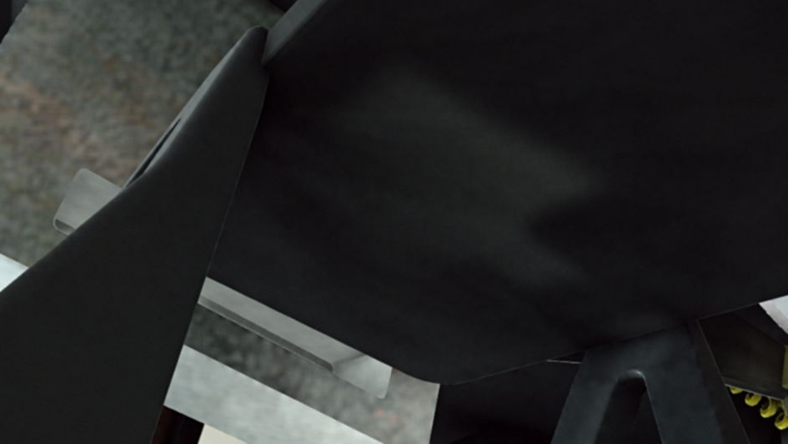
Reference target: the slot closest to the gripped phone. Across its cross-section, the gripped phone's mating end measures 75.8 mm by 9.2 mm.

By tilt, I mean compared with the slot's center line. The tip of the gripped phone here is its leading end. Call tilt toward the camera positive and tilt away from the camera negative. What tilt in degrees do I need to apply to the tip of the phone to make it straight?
+5°
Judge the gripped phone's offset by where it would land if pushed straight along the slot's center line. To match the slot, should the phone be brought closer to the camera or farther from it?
Closer
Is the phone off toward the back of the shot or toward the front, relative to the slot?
Toward the back
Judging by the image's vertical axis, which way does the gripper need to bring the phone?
Up
